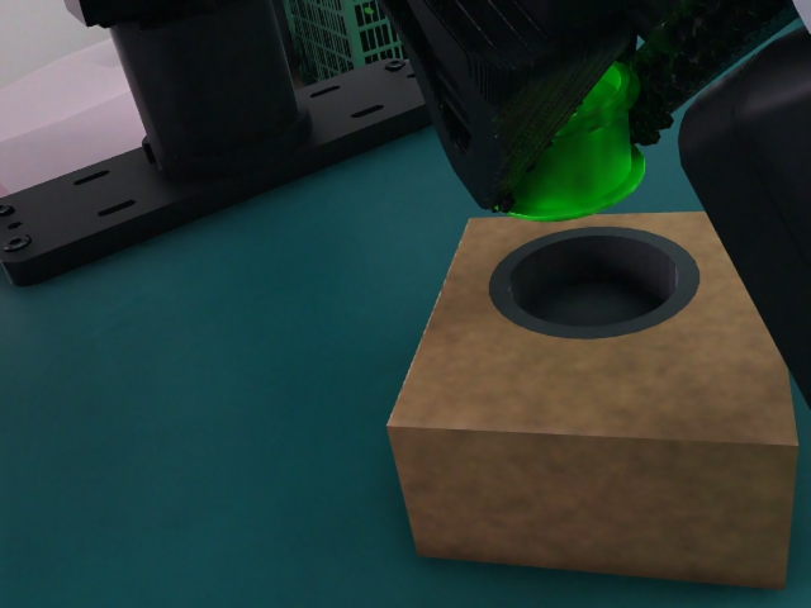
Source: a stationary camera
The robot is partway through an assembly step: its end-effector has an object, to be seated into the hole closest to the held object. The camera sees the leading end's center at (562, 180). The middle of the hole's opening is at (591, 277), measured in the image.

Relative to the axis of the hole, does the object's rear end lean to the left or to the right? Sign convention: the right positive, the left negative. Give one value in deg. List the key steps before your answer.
Leading end at (562, 180)
10 mm back along its center line: (556, 139)
If it were straight, that would be at (558, 137)
The difference has a component of 1.8 px to the left
At about 4.92 px/mm, that's 1.8 / 4.92 = 0.4 mm
Its rear end leans asin(0.4 / 10) = 2° that way, so its leading end points to the right
Final answer: -2
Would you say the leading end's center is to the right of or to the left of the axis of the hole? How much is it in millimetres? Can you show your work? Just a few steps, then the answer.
Leading end at (562, 180), hole at (591, 277)
Gap along the axis ≈ 19.8 mm
Pushed straight in, it lands at (568, 259)
Its miss has a component of 21.5 px to the left
Scale that way ≈ 4.61 px/mm
Offset = 21.5 / 4.61 = 4.7 mm
Final answer: 4.7 mm left
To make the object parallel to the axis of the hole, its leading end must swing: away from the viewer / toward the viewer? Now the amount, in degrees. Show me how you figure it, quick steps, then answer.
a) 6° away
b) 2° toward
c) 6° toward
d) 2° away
If it were straight, the object would be seen about 64° from end-on
It's seen about 58° from end-on
Its rear end leans 64 - 58 = 6° toward the viewer, so its leading end points away from the viewer
Final answer: c
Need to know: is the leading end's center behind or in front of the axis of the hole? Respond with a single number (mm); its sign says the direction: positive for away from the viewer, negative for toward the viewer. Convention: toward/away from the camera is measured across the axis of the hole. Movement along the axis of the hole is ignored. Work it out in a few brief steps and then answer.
Leading end at (562, 180), hole at (591, 277)
Gap along the axis ≈ 19.8 mm
Pushed straight in, it lands at (568, 259)
Its miss has a component of 19.7 px away from the viewer
Scale that way ≈ 2.4 px/mm
Offset = 19.7 / 2.4 = 8.2 mm
Final answer: 8.2
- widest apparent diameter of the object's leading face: 163 px
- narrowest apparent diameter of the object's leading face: 85 px
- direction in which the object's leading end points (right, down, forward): [0.22, 0.76, 0.61]
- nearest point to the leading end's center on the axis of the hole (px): (586, 196)
